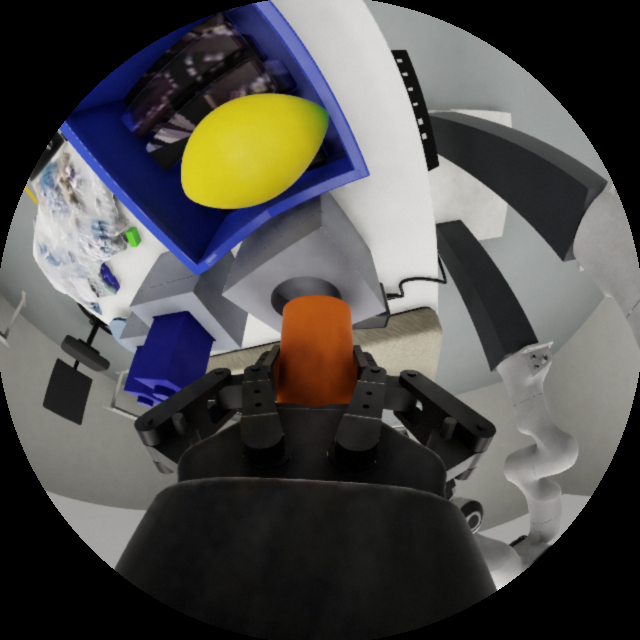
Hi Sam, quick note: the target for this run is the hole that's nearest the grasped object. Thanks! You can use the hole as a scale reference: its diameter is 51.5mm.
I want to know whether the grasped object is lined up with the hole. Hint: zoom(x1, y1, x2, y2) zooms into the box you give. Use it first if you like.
zoom(210, 250, 400, 440)
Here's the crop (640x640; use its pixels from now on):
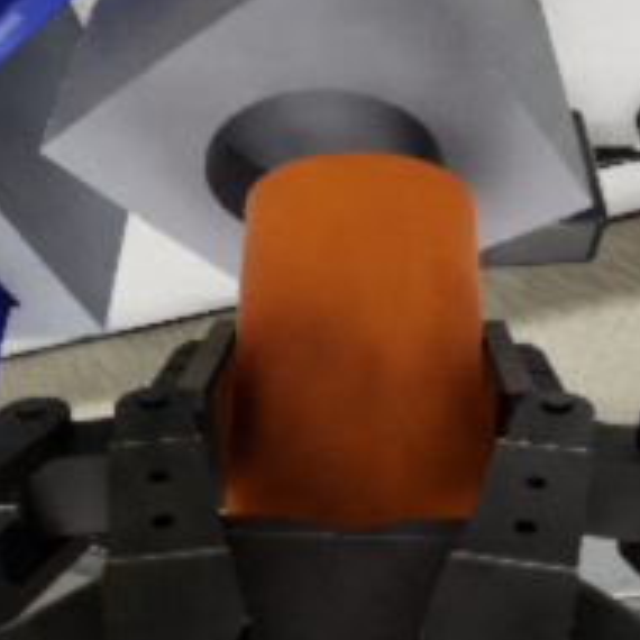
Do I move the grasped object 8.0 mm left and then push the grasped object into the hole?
No. Tilt the grasped object's tail end 10° towards the camera, pivoting on its leading end. Then make that move, and push it straight in.
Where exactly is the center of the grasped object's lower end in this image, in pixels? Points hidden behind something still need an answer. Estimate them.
(360, 209)
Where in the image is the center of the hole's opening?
(324, 177)
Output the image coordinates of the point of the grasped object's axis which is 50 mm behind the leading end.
(357, 446)
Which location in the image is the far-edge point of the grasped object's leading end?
(358, 255)
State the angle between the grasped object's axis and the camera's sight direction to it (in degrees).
63°
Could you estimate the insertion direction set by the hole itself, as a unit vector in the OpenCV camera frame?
[-0.01, -0.81, 0.58]
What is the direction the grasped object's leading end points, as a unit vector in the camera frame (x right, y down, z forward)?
[0.01, -0.91, 0.42]
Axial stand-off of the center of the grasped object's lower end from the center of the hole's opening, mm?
9.1 mm
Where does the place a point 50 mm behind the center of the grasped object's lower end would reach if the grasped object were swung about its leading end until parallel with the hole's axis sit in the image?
(362, 434)
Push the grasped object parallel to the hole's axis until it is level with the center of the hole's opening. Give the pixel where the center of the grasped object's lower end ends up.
(360, 176)
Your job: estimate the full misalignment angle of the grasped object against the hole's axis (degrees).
10°
